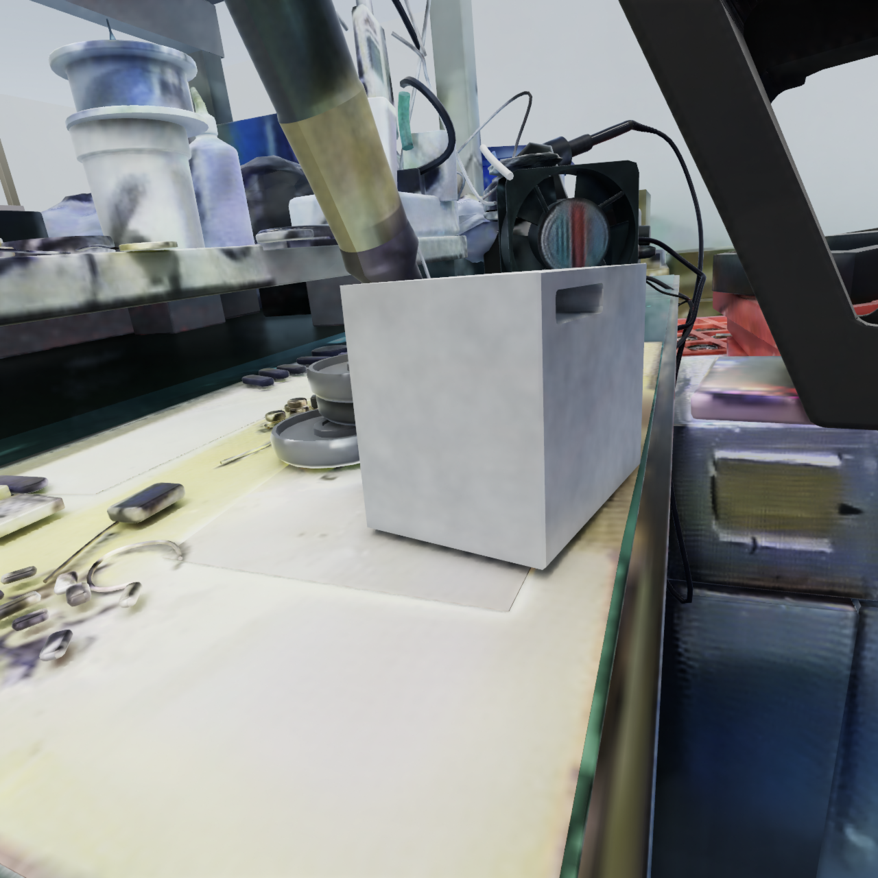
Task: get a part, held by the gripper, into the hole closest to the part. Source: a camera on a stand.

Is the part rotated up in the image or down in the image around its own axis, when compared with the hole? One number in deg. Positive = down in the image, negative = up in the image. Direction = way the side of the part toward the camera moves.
8
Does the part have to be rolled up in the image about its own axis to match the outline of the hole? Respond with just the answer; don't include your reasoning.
yes
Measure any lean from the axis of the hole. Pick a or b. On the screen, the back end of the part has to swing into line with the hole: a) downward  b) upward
a
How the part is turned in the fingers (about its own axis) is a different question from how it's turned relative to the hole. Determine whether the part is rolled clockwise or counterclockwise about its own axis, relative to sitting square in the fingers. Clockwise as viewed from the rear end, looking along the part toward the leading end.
counterclockwise
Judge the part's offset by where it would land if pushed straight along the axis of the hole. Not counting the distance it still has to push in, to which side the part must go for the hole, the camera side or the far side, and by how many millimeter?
To the camera side, 7.1 mm.
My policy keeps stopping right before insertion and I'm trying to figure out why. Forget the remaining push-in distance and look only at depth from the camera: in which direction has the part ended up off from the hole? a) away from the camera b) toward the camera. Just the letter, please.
a
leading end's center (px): (702, 385)
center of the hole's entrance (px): (581, 302)
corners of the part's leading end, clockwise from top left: (714, 355), (714, 377), (689, 420), (689, 395)
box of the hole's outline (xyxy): [555, 282, 603, 325]
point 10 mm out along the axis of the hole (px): (635, 300)
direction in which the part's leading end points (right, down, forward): [-0.83, -0.07, 0.56]
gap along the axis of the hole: 21.3 mm
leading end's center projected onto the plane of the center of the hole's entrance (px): (590, 380)
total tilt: 2°
